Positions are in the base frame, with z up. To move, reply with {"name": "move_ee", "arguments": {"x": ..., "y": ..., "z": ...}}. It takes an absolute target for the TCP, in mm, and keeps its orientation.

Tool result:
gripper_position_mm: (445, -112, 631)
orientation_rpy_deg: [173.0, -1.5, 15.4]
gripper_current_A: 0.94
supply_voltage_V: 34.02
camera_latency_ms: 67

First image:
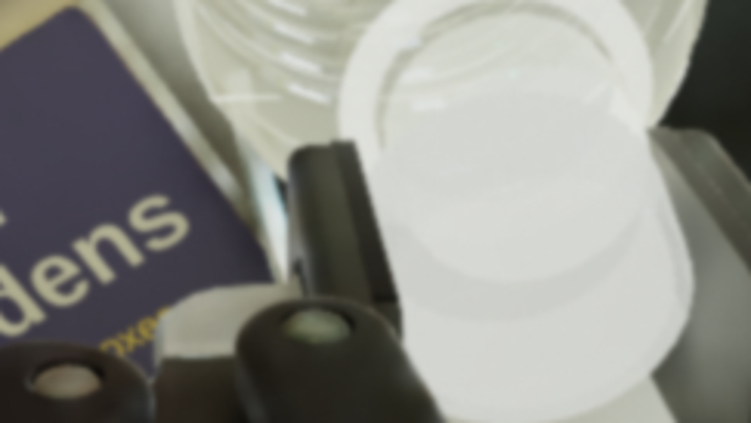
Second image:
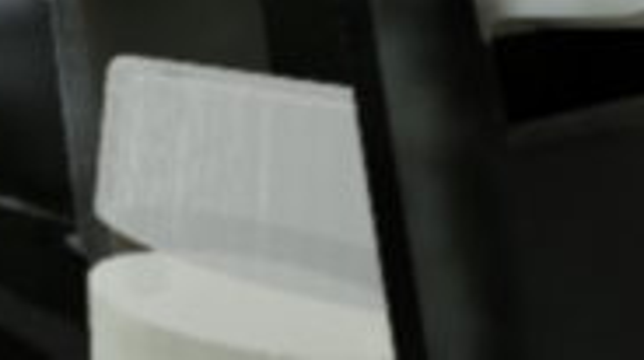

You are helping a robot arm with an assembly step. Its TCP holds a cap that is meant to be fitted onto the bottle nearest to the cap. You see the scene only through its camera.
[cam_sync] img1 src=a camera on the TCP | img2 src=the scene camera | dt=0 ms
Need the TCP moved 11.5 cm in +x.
{"name": "move_ee", "arguments": {"x": 560, "y": -112, "z": 631}}
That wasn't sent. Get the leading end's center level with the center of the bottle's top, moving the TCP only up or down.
{"name": "move_ee", "arguments": {"x": 445, "y": -112, "z": 627}}
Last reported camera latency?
67 ms
